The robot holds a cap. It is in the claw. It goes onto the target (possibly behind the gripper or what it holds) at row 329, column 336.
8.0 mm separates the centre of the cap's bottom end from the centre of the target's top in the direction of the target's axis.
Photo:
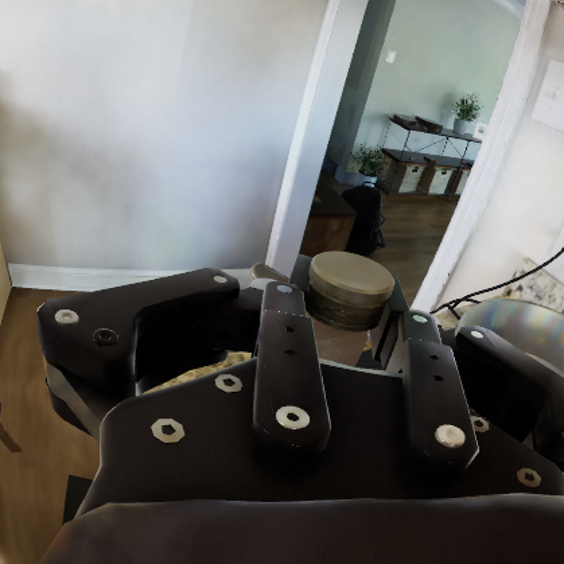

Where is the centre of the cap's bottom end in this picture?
[342, 307]
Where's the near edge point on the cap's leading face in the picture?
[333, 328]
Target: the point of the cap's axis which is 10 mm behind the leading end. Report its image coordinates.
[349, 285]
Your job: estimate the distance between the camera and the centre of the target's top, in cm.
14.1 cm
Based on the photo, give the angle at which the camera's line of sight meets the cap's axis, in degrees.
60 deg
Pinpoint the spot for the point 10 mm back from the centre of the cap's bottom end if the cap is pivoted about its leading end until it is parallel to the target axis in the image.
[349, 287]
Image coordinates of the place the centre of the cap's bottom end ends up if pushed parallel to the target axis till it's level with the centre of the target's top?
[336, 322]
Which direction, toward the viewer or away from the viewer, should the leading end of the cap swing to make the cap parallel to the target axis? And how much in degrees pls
Away, 9 deg
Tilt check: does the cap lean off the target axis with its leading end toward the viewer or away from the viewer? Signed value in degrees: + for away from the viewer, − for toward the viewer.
-9
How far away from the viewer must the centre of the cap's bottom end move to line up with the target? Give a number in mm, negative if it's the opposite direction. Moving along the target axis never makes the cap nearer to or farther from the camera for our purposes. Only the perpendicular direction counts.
-4
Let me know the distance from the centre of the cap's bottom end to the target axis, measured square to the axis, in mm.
4 mm
